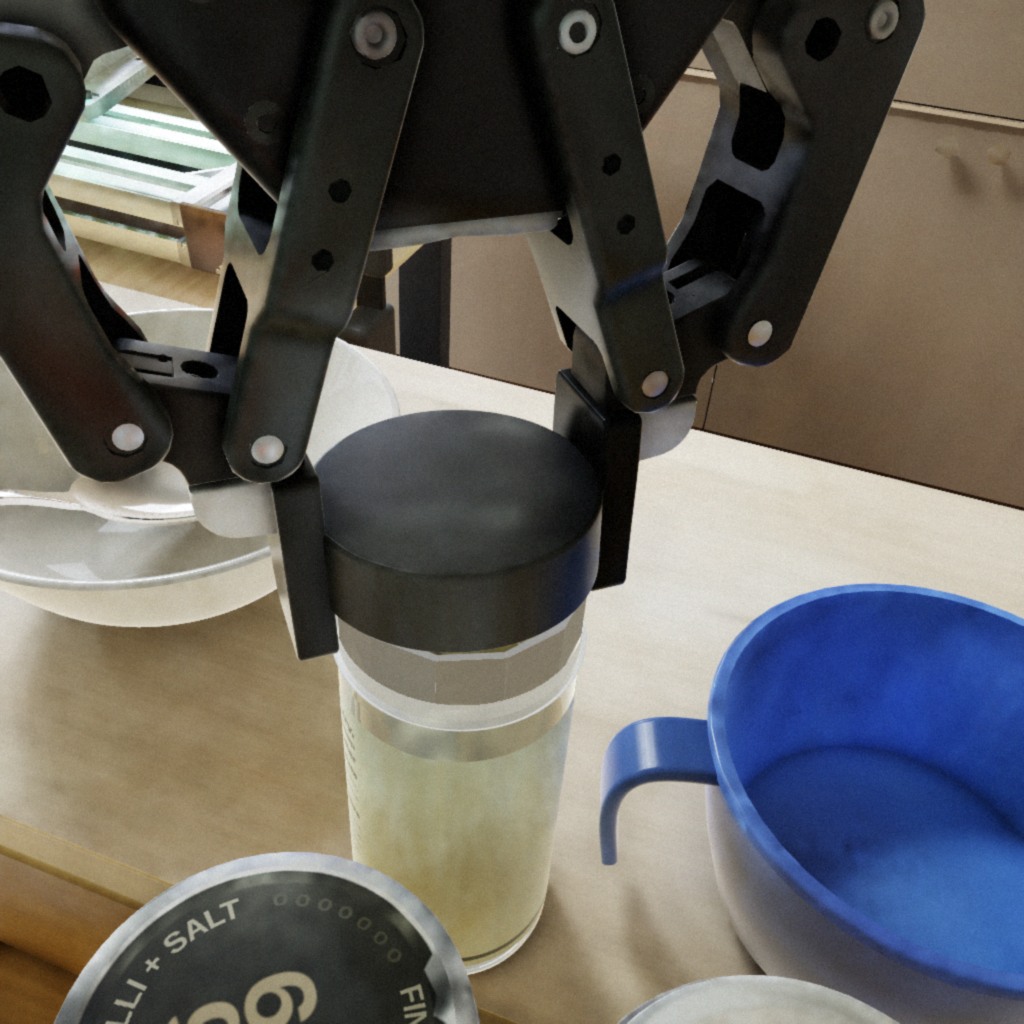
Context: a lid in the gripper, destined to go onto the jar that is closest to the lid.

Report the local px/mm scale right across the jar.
5.6
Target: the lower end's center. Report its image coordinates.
(455, 554)
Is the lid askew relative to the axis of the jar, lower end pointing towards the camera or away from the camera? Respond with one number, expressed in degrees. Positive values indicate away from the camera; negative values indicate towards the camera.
-3.8
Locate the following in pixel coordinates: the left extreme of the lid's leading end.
(310, 554)
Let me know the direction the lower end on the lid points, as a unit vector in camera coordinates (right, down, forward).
[-0.02, 0.82, 0.58]
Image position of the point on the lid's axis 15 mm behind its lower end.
(454, 484)
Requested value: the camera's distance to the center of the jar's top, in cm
18.2 cm
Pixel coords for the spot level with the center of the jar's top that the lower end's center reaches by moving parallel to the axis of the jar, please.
(455, 562)
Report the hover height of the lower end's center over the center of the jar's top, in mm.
2.0 mm
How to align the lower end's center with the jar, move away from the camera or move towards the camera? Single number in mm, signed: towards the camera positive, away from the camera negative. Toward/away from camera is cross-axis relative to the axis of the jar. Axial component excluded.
1.5
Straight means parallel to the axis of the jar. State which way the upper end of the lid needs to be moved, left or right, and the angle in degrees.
Right, 2.1 degrees
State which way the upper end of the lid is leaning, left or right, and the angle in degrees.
Left, 2.1 degrees
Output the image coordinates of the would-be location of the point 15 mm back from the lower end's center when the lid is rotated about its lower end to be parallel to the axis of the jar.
(457, 487)
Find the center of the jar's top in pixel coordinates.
(461, 568)
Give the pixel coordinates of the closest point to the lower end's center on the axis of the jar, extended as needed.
(461, 559)
